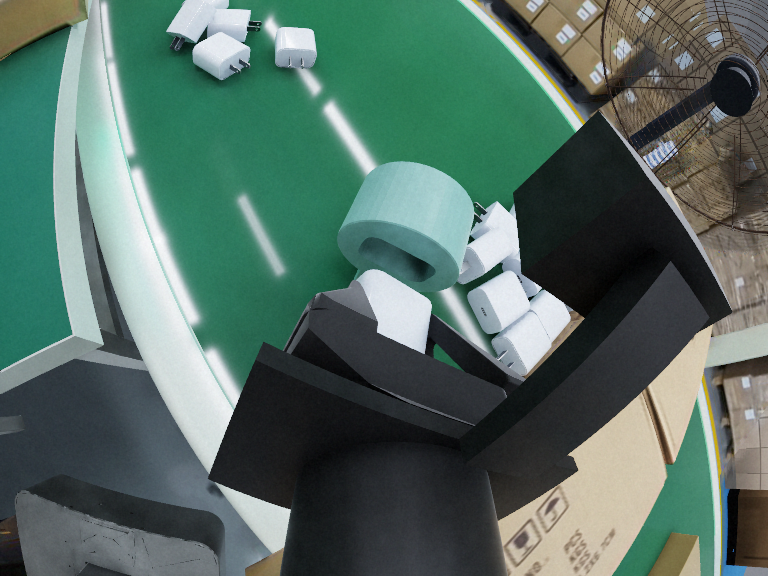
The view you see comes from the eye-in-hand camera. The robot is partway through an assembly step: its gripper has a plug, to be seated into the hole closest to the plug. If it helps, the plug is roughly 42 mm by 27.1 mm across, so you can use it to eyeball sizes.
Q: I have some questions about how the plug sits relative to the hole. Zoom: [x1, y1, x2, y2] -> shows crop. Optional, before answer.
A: [330, 190, 500, 360]
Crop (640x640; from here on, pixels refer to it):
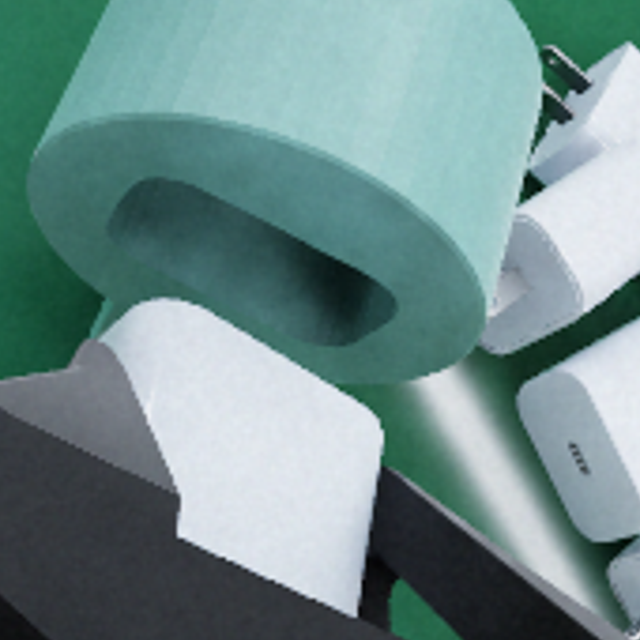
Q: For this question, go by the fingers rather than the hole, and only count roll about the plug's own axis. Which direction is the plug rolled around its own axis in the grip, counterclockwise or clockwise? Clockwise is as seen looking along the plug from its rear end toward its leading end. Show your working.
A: Across its leading end, its midline runs from (107, 326) to (348, 466)
Square in the fingers, that would run from (101, 333) to (355, 461)
So it's rolled about 5° clockwise
Answer: clockwise
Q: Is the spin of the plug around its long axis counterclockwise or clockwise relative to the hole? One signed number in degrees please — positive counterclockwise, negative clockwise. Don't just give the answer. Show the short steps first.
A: Across its leading end, its midline runs from (107, 326) to (348, 466)
Matched to the hole, that would run from (99, 335) to (358, 459)
So it's rolled about 7° clockwise
Answer: -7
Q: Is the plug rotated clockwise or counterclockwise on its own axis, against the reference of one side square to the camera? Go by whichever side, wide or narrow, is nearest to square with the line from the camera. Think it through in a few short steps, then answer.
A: Across its leading end, its midline runs from (107, 326) to (348, 466)
Square to the camera, that would run from (88, 364) to (376, 434)
So it's rolled about 26° clockwise
Answer: clockwise
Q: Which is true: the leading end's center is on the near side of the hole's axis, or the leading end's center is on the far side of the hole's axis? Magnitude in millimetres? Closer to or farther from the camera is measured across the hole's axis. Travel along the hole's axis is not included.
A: 2.0 mm to the near side
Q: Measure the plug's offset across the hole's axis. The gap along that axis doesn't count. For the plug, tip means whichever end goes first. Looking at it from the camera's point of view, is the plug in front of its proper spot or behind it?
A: front
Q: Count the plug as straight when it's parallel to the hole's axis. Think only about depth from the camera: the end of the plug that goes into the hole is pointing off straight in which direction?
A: Away from the camera
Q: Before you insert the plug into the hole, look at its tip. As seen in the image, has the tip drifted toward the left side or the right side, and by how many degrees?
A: The left side, 5 degrees
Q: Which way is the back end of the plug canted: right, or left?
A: It's canted right.
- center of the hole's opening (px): (249, 268)
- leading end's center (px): (232, 399)
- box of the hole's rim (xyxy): [105, 178, 398, 346]
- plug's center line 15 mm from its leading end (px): (211, 485)
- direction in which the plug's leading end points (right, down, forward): [0.20, -0.75, 0.63]
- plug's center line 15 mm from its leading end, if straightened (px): (198, 495)
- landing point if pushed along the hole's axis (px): (278, 272)
